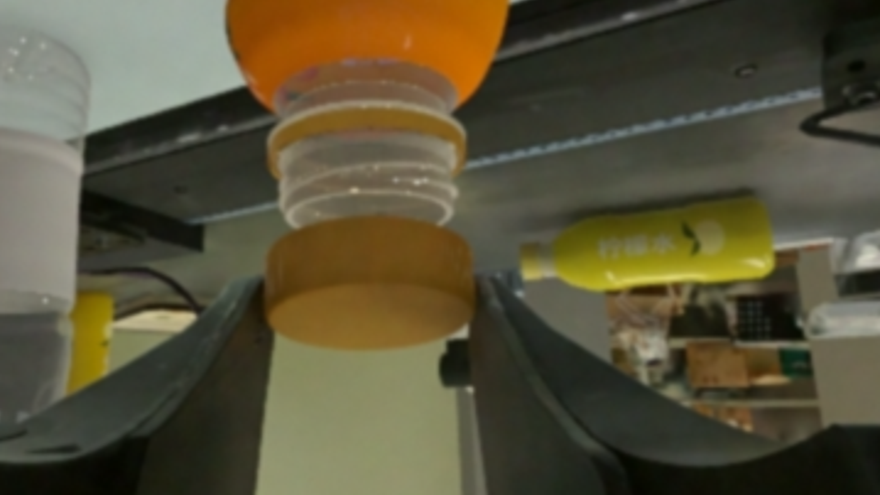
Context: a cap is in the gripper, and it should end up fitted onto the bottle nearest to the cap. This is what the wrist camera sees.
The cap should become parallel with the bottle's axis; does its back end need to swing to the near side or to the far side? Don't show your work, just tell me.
Far side

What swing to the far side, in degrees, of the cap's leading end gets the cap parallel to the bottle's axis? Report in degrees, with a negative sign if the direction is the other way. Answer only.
-11

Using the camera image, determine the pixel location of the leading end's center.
(368, 262)

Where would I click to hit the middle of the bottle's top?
(368, 217)

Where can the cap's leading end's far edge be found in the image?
(369, 299)

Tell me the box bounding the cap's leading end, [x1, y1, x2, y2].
[264, 215, 472, 299]

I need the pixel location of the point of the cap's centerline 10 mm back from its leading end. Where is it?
(369, 311)

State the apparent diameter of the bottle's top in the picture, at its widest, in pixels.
169

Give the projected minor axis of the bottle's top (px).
46

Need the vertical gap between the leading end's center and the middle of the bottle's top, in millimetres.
9.6

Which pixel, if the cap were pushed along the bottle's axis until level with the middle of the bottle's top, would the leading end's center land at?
(367, 214)

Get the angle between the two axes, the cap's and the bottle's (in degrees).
11
